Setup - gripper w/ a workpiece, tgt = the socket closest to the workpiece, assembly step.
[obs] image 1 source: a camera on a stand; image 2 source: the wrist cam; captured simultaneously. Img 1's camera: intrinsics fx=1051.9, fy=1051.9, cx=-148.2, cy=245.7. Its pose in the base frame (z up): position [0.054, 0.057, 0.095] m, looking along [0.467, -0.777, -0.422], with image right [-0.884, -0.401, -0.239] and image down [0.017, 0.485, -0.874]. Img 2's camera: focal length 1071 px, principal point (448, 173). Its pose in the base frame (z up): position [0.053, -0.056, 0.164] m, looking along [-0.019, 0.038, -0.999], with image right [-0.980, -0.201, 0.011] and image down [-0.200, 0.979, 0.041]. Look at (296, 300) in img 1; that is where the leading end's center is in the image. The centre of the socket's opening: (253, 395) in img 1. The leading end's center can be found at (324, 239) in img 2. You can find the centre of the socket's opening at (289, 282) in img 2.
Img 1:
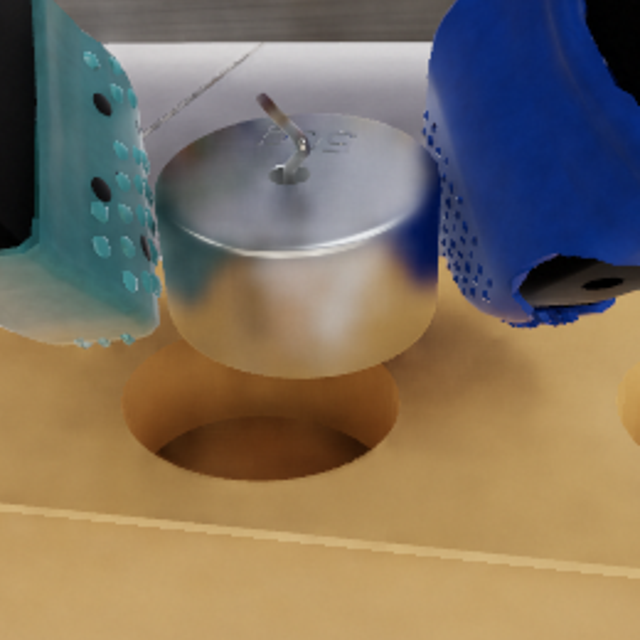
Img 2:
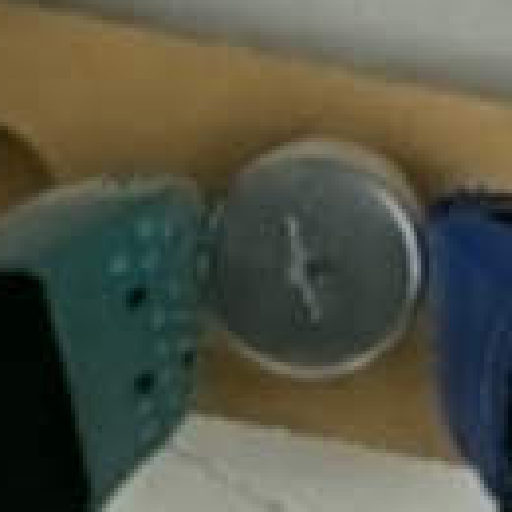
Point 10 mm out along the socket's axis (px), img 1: (245, 309)
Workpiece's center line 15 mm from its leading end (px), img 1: (289, 172)
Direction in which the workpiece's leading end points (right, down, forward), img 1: [0.26, 0.82, 0.52]
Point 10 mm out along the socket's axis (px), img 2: (278, 294)
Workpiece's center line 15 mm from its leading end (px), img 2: (310, 269)
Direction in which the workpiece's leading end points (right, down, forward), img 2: [-0.01, -0.15, 0.99]
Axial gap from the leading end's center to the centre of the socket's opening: 6.7 mm
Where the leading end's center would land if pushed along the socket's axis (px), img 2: (330, 234)
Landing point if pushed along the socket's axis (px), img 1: (300, 356)
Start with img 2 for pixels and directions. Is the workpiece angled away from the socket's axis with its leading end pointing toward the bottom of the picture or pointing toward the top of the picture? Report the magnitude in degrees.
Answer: 6° up
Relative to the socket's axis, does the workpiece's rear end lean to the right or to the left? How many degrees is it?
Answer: 0°
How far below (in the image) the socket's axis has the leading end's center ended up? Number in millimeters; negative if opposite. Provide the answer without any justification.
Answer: -6.2
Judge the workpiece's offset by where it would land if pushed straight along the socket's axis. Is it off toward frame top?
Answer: Yes
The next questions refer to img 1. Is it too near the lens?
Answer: No
